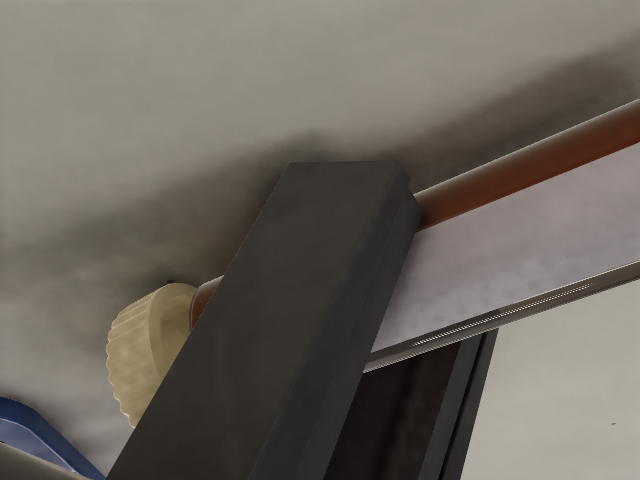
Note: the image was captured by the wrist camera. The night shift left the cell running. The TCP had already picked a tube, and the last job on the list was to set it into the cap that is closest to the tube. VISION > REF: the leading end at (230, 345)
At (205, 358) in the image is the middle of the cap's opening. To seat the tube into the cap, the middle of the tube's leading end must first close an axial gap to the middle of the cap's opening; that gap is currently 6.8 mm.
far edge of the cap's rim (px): (235, 343)
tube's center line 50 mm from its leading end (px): (461, 258)
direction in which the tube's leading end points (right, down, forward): [-0.87, 0.36, 0.34]
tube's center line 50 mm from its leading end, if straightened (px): (454, 240)
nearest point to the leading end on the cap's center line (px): (232, 345)
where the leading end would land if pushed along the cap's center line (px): (204, 357)
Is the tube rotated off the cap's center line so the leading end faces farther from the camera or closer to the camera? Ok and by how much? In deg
farther, 1 deg
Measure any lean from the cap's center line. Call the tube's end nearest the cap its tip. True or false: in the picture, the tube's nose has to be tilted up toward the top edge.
False
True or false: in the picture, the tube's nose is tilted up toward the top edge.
True
